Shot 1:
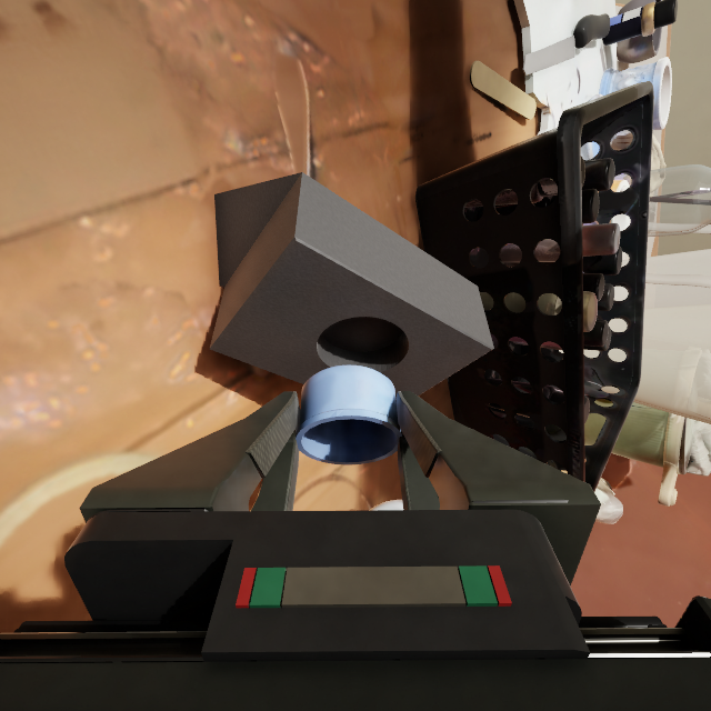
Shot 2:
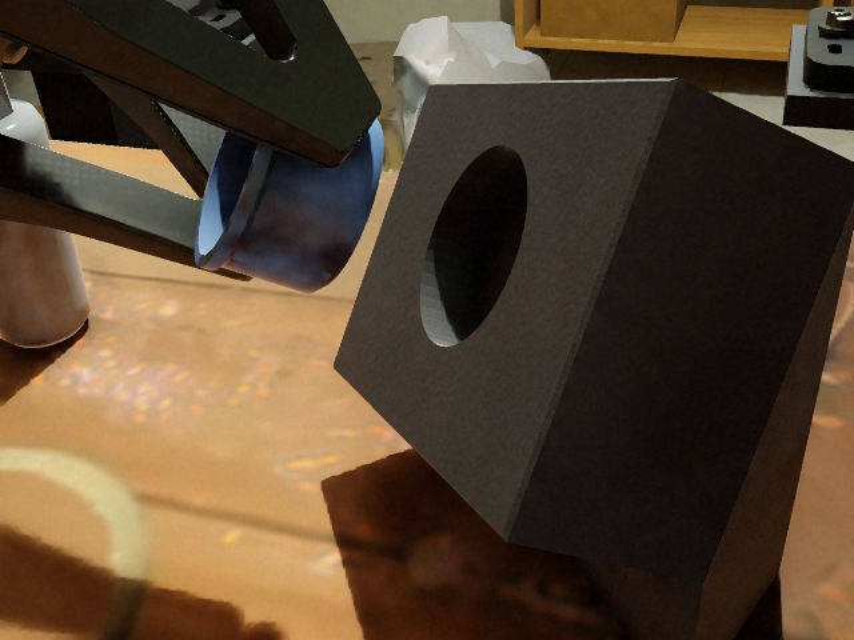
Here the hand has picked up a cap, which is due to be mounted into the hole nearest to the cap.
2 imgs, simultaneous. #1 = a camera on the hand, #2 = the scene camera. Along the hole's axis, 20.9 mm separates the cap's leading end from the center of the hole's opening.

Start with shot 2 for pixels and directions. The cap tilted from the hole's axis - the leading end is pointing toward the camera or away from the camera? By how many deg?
away, 0.1 deg
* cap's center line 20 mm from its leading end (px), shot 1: (348, 442)
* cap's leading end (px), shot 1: (348, 389)
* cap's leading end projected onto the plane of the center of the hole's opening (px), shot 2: (454, 242)
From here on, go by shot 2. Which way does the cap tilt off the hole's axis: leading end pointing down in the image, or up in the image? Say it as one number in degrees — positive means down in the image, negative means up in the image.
0.6
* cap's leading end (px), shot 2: (345, 204)
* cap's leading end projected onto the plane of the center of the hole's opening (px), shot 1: (348, 342)
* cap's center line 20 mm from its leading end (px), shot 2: (231, 163)
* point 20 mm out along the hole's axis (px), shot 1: (363, 392)
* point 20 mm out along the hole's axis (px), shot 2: (362, 208)
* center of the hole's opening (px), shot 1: (362, 348)
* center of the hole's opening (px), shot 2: (469, 245)
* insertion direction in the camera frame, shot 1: [-0.01, -0.80, 0.61]
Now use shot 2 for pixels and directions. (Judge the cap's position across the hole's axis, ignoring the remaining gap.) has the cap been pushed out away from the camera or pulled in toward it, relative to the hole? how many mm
pushed out away from the camera, 6.5 mm
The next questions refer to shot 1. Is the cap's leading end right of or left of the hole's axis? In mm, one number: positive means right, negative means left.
-5.4
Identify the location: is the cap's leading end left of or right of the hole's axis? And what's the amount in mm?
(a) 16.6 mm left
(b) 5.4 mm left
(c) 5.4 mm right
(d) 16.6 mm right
b
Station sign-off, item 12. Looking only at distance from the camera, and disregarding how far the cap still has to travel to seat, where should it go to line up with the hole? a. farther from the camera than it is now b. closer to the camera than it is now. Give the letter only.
a
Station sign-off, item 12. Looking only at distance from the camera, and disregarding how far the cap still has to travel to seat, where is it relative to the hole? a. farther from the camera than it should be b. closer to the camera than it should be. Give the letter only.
b
